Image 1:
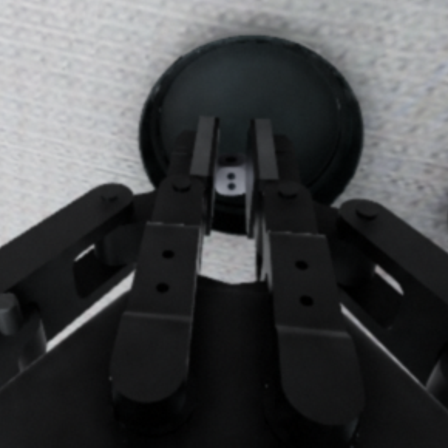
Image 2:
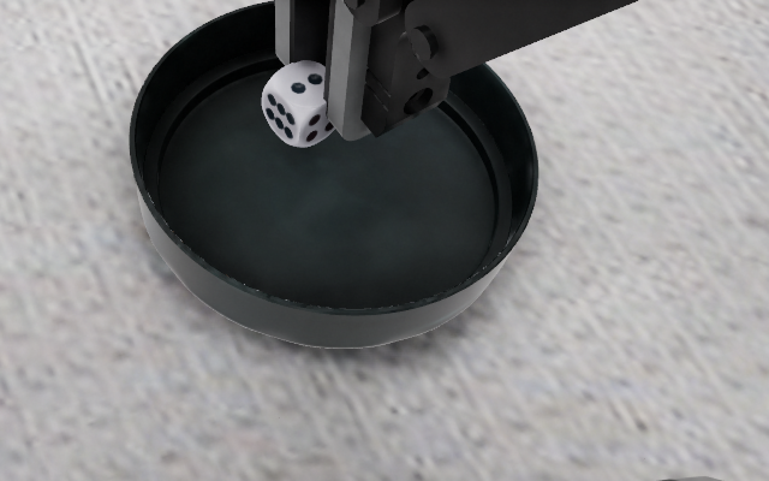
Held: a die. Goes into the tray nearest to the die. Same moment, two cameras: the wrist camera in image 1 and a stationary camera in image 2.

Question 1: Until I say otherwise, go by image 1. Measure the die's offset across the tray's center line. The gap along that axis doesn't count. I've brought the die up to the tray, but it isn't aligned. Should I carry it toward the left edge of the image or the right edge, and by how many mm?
The right edge, 4.9 mm
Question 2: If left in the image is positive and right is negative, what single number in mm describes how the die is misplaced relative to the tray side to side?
+4.9 mm
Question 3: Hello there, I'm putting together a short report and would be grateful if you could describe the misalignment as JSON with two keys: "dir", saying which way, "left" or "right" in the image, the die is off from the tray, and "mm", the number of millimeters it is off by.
{"dir": "left", "mm": 4.9}
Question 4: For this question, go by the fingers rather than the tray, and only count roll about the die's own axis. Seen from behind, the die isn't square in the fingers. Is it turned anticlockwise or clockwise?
anticlockwise
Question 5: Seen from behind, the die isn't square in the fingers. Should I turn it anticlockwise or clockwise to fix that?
clockwise
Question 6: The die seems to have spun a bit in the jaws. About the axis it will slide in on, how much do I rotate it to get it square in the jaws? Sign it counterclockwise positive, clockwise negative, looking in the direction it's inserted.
-6°
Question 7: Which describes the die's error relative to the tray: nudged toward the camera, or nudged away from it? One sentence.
It's nudged away from the camera.
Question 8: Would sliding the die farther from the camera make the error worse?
Yes
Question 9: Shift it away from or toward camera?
Toward
